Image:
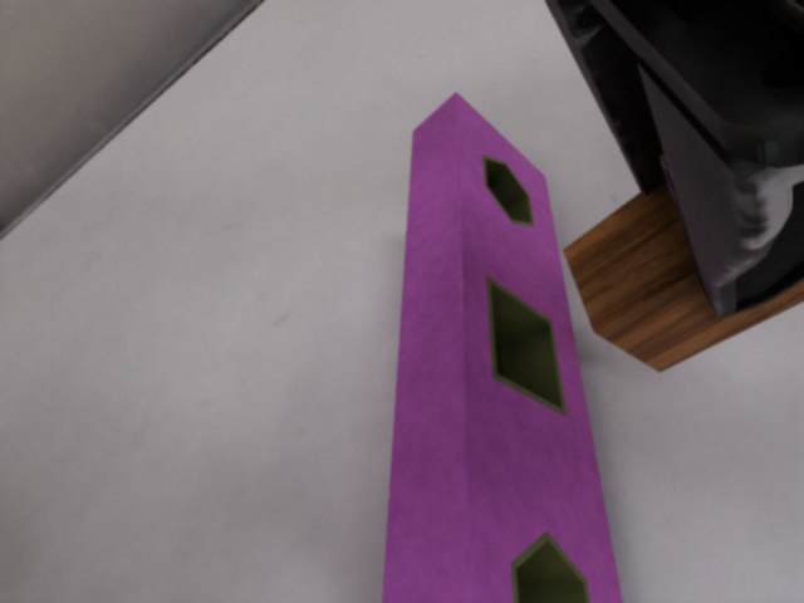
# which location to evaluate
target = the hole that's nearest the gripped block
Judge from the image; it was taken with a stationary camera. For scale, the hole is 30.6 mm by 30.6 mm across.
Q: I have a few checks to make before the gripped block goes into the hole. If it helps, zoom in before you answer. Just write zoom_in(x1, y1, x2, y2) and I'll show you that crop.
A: zoom_in(420, 160, 800, 540)
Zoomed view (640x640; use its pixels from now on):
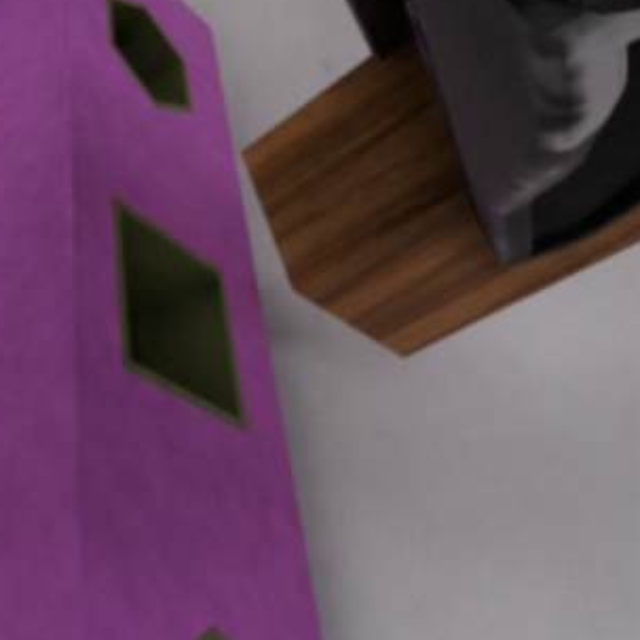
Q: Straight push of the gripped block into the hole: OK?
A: No. Tilt the gripped block's back end 9° down in the image, pivoting on its leading end. Then slide it straight in.
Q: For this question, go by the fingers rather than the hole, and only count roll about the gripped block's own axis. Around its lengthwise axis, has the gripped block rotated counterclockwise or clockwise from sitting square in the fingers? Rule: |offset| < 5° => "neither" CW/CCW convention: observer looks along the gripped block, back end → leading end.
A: clockwise
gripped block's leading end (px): (319, 253)
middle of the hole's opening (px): (179, 312)
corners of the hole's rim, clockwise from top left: (119, 208), (218, 275), (239, 419), (130, 359)
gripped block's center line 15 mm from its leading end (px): (406, 200)
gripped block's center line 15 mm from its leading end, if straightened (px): (414, 213)
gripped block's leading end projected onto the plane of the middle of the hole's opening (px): (180, 312)
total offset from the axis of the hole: 0.4 mm
